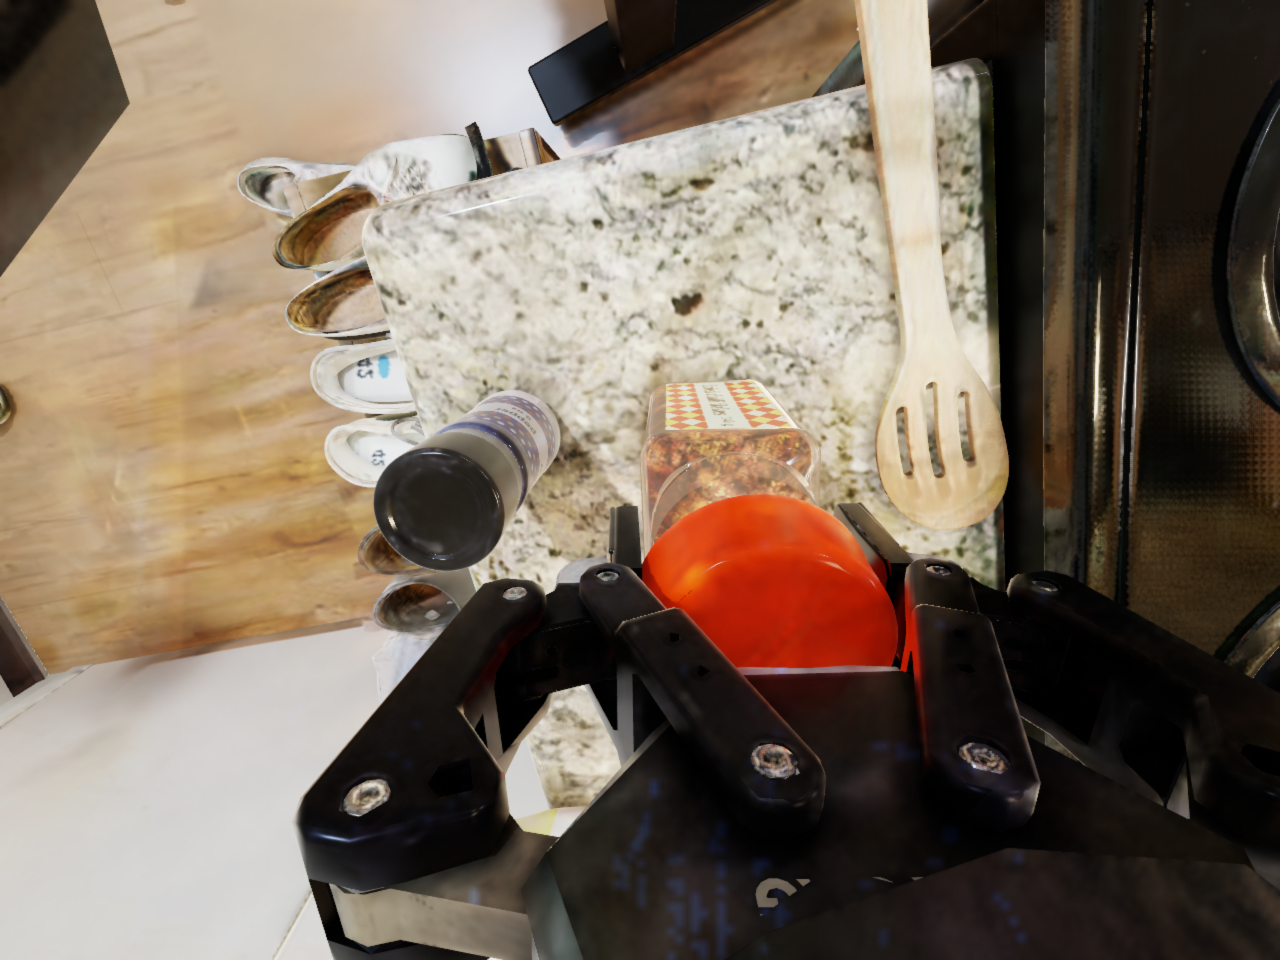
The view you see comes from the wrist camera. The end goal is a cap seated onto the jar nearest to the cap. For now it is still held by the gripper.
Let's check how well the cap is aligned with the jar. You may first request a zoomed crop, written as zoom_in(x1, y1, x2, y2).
zoom_in(550, 430, 910, 790)
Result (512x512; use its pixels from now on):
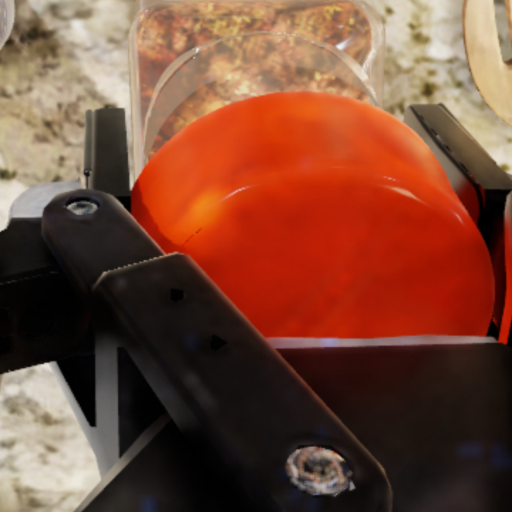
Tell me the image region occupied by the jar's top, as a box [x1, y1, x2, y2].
[143, 65, 408, 304]
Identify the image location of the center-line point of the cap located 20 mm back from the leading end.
(309, 316)
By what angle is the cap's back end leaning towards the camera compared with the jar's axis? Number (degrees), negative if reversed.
-7
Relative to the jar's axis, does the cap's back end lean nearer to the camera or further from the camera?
Further
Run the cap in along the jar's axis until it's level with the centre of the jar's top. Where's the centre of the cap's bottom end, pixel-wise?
(271, 190)
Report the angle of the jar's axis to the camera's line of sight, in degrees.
28°
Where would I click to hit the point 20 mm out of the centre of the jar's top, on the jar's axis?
(290, 243)
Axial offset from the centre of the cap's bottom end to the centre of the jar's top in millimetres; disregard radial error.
17.6 mm
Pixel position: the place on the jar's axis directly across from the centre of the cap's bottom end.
(288, 236)
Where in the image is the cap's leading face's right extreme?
(448, 192)
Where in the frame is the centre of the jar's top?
(275, 190)
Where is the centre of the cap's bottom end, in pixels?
(284, 236)
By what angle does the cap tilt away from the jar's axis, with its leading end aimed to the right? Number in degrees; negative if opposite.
-1
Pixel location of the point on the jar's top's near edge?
(240, 69)
